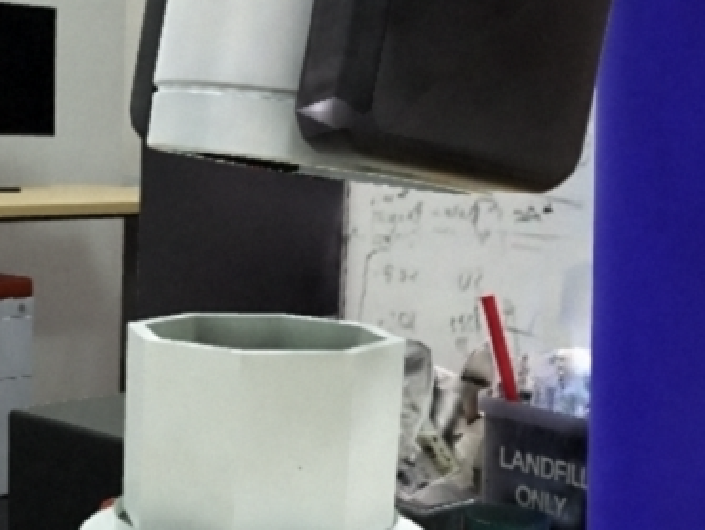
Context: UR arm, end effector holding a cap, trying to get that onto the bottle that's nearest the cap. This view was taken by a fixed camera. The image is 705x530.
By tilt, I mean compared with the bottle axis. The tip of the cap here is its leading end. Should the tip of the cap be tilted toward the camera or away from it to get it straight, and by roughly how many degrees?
Away from the camera, 4°
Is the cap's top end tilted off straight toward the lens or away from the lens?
Away from the lens, 4 degrees.
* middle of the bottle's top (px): (264, 331)
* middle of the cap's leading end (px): (318, 173)
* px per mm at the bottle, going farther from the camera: 1.7
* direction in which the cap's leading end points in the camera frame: [-0.15, 0.97, 0.17]
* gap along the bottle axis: 13.9 mm
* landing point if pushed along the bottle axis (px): (309, 335)
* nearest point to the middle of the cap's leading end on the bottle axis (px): (271, 171)
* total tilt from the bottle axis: 8°
